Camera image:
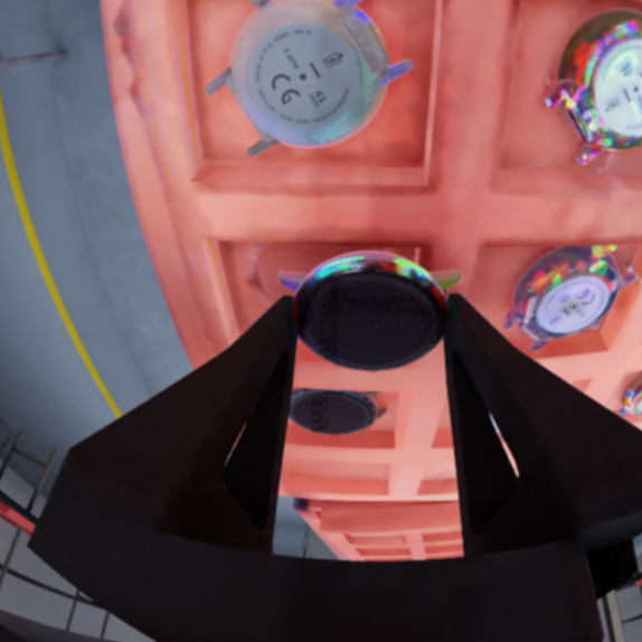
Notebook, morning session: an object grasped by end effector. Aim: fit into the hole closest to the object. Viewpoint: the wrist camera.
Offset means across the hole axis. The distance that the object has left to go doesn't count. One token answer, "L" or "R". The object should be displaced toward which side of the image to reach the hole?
L

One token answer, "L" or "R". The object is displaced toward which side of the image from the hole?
R

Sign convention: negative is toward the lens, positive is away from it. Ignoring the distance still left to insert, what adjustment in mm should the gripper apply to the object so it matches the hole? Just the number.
18.7
